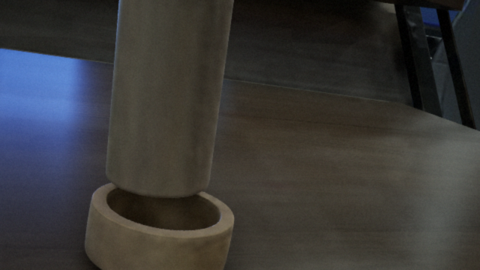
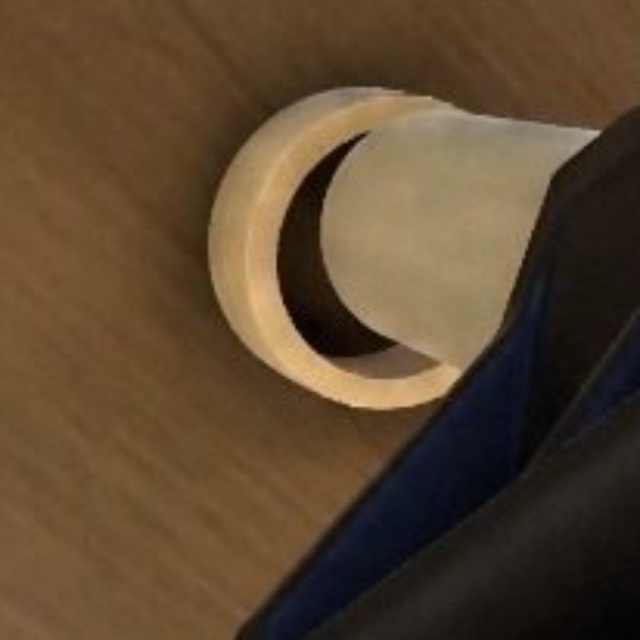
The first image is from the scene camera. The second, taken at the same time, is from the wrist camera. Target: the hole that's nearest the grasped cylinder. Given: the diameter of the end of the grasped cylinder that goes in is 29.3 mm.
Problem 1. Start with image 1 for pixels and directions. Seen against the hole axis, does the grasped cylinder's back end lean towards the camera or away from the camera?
Towards
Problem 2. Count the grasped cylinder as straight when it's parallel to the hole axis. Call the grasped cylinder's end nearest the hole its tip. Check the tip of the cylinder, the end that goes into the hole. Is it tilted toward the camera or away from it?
Away from it
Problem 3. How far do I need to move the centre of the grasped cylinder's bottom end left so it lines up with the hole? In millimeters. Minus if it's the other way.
-3.3
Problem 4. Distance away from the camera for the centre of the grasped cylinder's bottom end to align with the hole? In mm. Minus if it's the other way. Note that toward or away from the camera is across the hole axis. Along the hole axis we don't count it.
-3.0
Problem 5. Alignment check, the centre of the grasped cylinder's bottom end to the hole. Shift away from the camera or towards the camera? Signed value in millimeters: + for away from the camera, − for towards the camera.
-3.0
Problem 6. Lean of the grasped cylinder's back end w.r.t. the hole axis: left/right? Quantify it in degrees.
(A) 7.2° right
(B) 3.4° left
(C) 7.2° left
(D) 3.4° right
B
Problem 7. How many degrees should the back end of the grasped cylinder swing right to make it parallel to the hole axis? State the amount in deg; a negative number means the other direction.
3.4
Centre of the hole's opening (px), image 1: (164, 205)
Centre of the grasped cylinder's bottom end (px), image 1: (157, 177)
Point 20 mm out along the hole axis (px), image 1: (177, 137)
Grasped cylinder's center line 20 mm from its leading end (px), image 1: (165, 110)
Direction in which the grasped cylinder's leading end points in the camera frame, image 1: [-0.15, 0.95, 0.28]
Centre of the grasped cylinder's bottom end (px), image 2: (431, 227)
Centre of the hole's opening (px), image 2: (399, 253)
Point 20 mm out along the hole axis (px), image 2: (468, 279)
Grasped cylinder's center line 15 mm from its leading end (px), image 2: (476, 241)
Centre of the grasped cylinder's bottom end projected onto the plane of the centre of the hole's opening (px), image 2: (409, 220)
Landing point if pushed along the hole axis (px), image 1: (154, 199)
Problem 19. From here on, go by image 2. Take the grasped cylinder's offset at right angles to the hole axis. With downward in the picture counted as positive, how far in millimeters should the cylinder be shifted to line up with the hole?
+4.5 mm
